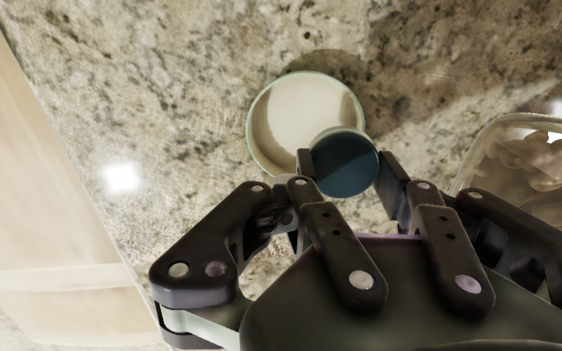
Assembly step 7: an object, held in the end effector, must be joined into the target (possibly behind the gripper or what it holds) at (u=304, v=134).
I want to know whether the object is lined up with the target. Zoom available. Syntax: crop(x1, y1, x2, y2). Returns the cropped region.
crop(200, 40, 470, 310)
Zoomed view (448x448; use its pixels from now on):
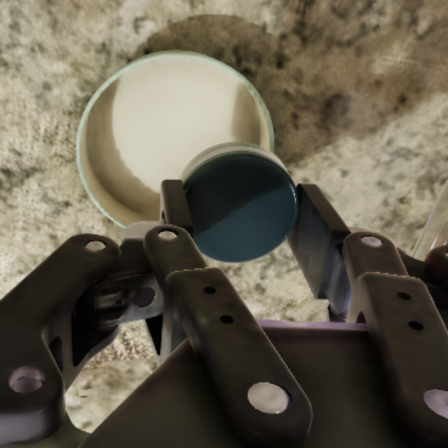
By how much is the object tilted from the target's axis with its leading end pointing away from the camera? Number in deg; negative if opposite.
1
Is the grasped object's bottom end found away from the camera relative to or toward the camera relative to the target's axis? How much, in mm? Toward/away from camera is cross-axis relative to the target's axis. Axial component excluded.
Away, 14 mm
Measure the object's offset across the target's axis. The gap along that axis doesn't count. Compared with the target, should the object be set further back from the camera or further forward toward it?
Further forward
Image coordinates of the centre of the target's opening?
(174, 155)
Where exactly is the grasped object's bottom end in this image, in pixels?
(232, 196)
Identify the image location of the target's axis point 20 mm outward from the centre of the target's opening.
(176, 177)
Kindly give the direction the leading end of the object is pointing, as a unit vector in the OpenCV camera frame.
[0.05, -0.47, 0.88]
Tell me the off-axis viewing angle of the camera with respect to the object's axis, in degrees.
26°
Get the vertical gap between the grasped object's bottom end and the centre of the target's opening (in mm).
15 mm
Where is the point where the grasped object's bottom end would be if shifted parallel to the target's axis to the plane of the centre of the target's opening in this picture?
(226, 178)
